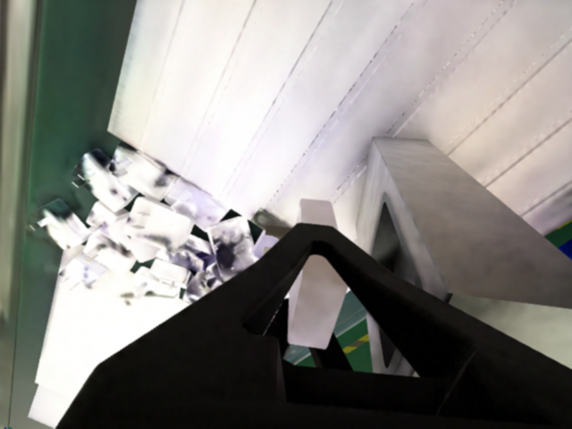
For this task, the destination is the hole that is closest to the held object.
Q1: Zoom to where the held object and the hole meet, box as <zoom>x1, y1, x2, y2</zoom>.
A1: <zoom>222, 79, 572, 429</zoom>
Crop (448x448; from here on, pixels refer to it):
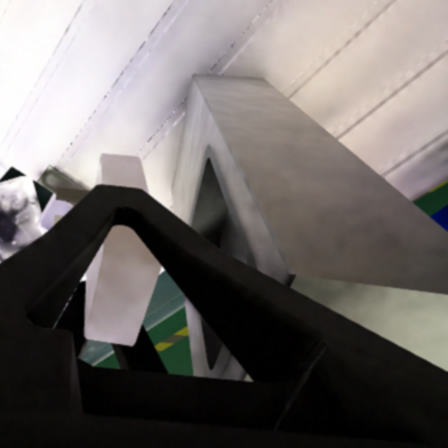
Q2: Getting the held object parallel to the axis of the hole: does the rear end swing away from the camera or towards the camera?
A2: away
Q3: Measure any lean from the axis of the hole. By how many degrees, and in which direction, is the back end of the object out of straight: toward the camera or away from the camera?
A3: 10°, toward the camera
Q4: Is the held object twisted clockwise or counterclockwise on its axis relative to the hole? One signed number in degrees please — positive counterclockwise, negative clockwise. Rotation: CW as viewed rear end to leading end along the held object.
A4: 1
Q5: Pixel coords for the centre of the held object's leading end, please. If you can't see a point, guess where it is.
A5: (136, 239)
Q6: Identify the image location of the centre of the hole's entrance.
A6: (208, 250)
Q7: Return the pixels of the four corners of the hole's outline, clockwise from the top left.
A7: (208, 153), (251, 272), (209, 377), (187, 239)
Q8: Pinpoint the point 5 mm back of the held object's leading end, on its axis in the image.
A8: (121, 238)
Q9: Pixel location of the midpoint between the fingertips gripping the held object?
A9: (108, 241)
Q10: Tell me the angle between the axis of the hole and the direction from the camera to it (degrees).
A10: 76°
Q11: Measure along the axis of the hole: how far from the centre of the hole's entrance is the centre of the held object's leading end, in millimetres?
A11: 23.0 mm
